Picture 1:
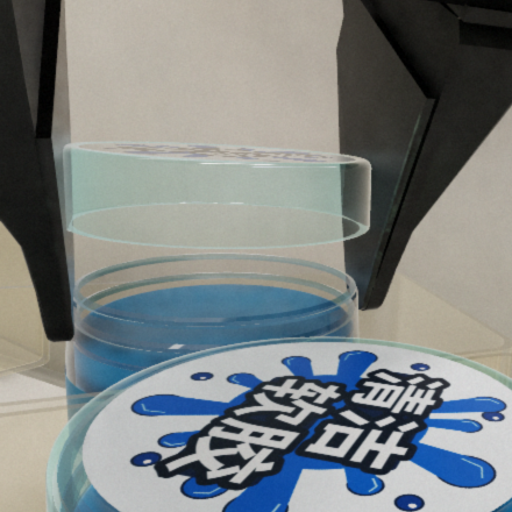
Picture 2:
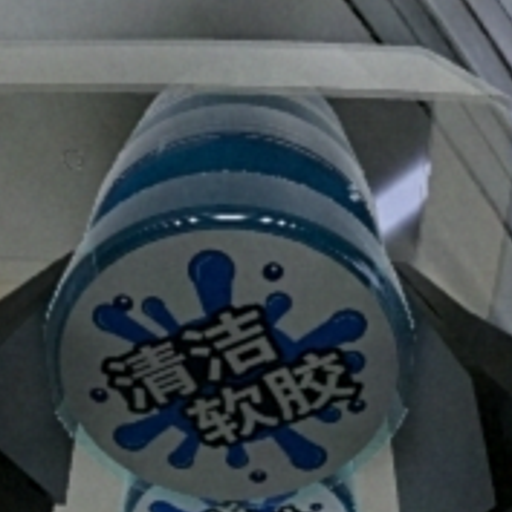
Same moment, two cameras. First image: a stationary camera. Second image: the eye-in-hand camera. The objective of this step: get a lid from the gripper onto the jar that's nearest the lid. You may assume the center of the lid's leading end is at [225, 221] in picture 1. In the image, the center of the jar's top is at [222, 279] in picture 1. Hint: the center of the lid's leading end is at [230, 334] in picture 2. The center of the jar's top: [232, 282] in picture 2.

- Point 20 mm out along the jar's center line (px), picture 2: [229, 336]
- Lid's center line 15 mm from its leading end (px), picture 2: [228, 381]
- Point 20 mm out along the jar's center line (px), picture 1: [223, 195]
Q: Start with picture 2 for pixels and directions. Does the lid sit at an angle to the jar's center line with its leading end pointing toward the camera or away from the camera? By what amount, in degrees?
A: Away, 1°
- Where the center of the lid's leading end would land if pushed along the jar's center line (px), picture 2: [232, 295]
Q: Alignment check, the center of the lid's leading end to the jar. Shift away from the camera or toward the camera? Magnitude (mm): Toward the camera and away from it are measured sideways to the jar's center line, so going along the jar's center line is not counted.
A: Toward, 3.1 mm
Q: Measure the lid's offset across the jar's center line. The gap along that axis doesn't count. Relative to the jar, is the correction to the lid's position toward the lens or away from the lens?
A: Toward the lens
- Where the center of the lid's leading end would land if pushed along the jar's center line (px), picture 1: [224, 283]
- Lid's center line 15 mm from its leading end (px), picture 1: [225, 155]
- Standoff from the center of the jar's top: 14.5 mm
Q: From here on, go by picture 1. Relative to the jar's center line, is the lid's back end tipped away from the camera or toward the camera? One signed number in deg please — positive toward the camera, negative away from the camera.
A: -1
